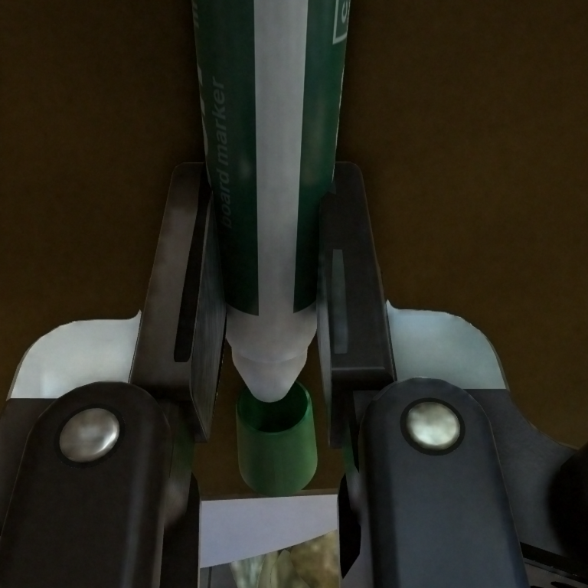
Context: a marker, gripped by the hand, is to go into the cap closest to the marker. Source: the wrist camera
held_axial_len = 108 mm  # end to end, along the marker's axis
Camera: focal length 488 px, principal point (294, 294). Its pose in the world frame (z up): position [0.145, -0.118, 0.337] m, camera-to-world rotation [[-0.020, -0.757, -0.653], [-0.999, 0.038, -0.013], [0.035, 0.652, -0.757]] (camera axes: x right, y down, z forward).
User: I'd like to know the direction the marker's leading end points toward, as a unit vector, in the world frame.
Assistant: [-1.00, 0.06, 0.00]
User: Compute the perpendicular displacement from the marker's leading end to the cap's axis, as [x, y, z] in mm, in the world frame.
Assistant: [0.0, -0.6, 0.2]
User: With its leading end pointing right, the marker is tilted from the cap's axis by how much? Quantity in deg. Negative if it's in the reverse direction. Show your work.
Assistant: Leading end at (269, 386)
50 mm back along its center line: (271, 160)
If it were straight, that would be at (250, 160)
The difference has a component of 20.3 px right
At about 7.16 px/mm, that's 20.3 / 7.16 = 2.8 mm
Its rear end leans asin(2.8 / 50) = 3° that way, so its leading end points left
Final answer: -3
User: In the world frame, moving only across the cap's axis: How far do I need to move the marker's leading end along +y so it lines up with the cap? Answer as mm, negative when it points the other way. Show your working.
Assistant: Move right ≈ 0.6 mm, along [0.00, -1.00, -0.06]
Move farther from the camera ≈ -0.2 mm, along [0.00, 0.06, -1.00]
y: 0.6 × -1.0 + -0.2 × 0.06 = -0.6 mm
Final answer: -0.6
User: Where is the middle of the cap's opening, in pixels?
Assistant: (273, 402)
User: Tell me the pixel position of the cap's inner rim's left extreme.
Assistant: (239, 406)
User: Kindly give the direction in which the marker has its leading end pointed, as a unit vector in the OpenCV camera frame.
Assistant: [-0.04, 0.76, 0.65]
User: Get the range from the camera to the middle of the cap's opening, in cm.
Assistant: 10.7 cm
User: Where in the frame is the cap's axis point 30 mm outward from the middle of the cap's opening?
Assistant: (265, 297)
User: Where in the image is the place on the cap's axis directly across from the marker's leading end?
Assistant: (272, 386)
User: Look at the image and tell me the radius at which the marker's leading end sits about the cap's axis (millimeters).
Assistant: 0.6 mm
